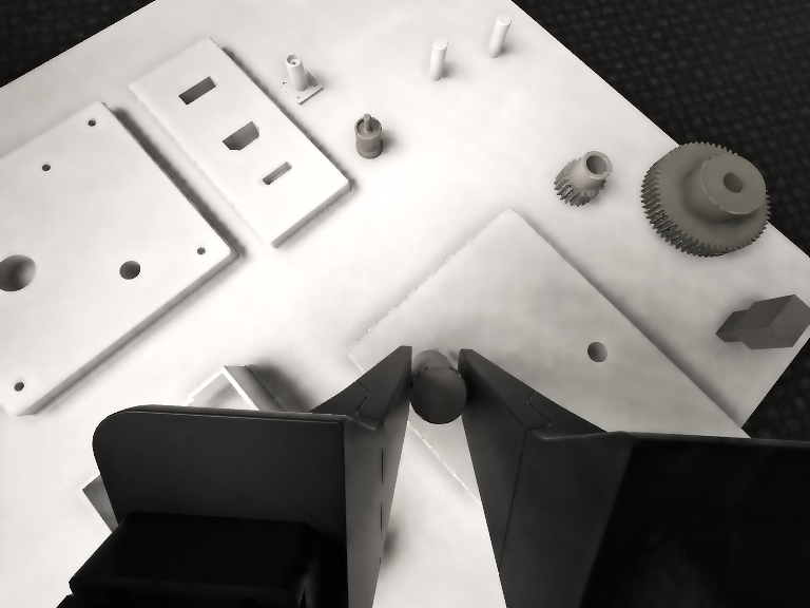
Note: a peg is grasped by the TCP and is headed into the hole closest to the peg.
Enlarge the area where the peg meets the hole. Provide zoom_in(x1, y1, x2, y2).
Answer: zoom_in(340, 290, 460, 410)
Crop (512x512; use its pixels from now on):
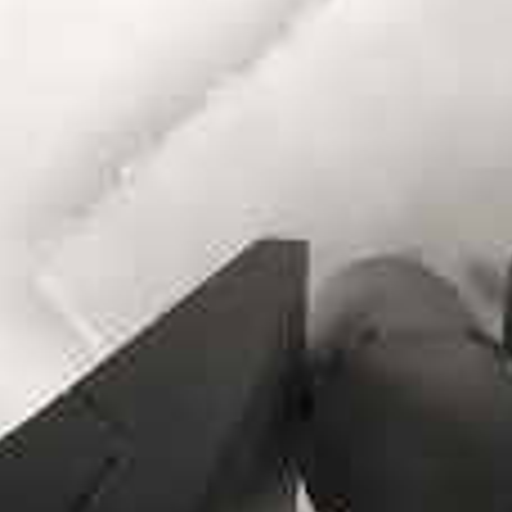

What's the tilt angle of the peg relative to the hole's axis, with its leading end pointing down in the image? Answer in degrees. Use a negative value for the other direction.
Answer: -9

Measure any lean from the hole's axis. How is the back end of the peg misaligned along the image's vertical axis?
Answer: Tilted down

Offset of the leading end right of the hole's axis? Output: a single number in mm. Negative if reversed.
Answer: -3

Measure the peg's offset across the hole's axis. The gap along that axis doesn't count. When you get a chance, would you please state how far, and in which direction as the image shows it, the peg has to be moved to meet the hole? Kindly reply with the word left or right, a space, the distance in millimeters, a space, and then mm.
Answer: right 3 mm

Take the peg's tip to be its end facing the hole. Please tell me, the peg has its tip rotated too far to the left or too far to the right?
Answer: Too far to the right.

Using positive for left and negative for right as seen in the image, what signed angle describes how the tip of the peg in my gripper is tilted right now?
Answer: -5°

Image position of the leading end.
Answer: (385, 337)

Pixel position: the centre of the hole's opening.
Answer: (414, 335)

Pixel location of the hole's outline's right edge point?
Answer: (496, 335)

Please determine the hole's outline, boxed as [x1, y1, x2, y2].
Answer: [332, 251, 496, 421]

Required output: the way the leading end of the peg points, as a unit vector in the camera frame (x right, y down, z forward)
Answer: [0.03, 0.06, 1.00]

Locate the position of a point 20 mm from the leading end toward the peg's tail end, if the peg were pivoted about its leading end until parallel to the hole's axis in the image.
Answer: (415, 335)

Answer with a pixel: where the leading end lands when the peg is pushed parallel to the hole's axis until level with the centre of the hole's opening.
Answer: (381, 338)
